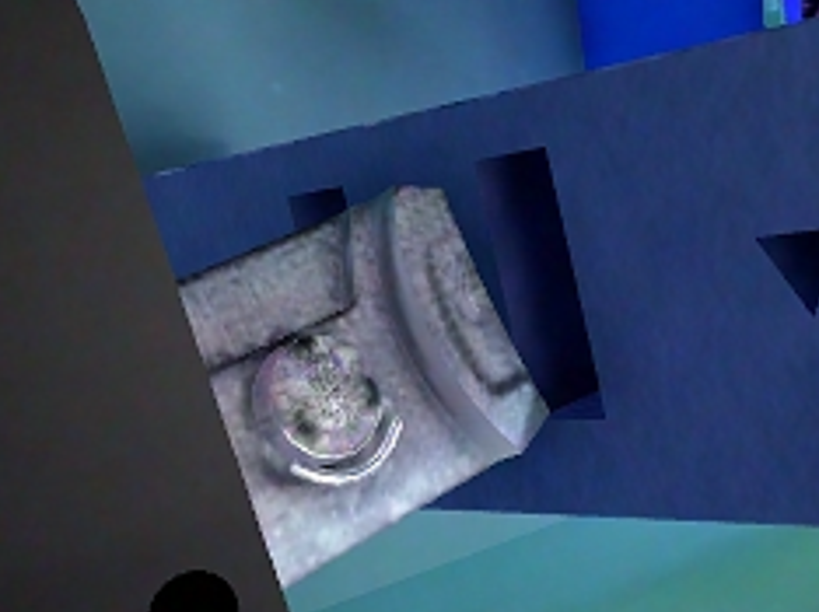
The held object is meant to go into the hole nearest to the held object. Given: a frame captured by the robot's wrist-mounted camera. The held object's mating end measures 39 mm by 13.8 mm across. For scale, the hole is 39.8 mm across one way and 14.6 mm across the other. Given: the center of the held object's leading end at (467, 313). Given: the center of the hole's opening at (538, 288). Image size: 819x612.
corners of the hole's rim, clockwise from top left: (473, 160), (546, 146), (606, 419), (532, 420)
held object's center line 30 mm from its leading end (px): (298, 398)
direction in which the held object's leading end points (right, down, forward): [0.70, -0.34, 0.63]
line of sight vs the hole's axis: 44.0°
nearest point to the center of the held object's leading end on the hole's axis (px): (469, 313)
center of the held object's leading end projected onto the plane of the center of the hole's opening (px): (537, 287)
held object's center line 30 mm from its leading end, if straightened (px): (301, 374)
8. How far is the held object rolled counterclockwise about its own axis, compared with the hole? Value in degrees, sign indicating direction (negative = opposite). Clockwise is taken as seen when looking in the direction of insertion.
13.5
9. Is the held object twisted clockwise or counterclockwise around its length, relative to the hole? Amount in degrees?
counterclockwise, 13.5°
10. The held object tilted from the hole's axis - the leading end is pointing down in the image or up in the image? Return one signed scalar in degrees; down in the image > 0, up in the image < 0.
-5.1
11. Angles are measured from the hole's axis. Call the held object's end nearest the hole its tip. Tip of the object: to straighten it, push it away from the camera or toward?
Away
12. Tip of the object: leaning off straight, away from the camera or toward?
Toward
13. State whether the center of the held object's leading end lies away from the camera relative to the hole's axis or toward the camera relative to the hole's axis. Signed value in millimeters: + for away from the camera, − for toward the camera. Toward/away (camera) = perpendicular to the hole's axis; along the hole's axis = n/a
0
